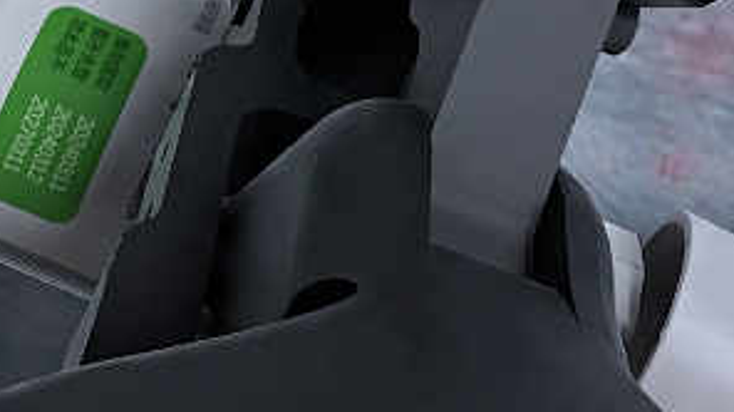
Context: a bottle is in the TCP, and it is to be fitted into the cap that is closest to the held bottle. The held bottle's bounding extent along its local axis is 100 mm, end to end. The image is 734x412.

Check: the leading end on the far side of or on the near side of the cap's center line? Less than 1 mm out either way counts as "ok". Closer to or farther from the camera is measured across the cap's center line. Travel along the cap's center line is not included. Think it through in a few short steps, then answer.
Leading end at [590, 328], cap at [628, 326]
Gap along the axis ≈ 3.4 mm
Pushed straight in, it lands at [610, 339]
Its miss has a component of 11.0 px to the far side
Scale that way ≈ 1.69 px/mm
Offset = 11.0 / 1.69 = 6.5 mm
So: far side
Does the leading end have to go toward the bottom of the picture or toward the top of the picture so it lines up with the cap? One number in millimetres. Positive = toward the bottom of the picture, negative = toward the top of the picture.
-2.9
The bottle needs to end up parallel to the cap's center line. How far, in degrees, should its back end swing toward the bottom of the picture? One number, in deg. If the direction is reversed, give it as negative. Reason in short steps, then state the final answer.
Leading end at [590, 328]
50 mm back along its center line: [288, 198]
If it were straight, that would be at [298, 175]
The difference has a component of 23.9 px toward the bottom of the picture
At about 6.62 px/mm, that's 23.9 / 6.62 = 3.6 mm
Its back end leans asin(3.6 / 50) = 4° that way, so its leading end points toward the top of the picture
So: -4
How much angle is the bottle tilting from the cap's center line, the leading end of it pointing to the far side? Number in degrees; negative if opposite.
8
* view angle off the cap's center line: 76 degrees
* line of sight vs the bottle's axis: 69 degrees
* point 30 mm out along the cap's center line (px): [444, 230]
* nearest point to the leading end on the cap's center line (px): [607, 315]
